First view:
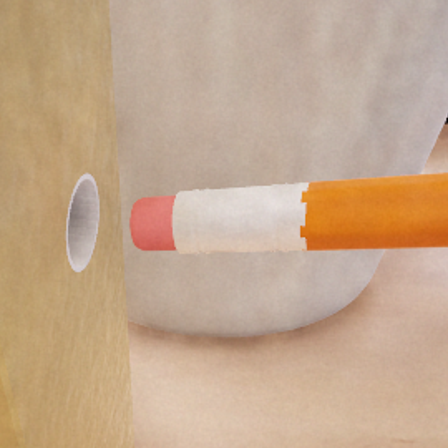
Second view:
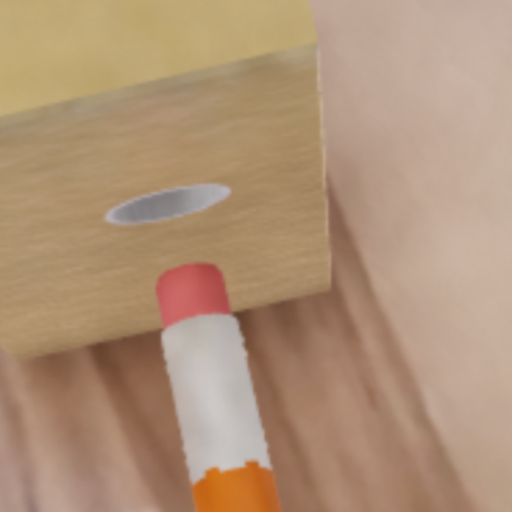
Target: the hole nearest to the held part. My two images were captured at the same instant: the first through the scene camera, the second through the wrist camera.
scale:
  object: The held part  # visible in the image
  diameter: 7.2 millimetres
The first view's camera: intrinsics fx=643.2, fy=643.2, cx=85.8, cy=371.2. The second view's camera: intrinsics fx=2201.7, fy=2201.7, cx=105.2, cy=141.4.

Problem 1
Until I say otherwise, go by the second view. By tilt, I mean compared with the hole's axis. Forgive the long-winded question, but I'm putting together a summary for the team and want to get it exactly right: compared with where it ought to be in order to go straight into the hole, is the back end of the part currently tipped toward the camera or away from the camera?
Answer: Toward

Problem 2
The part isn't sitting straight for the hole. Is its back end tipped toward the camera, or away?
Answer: Toward
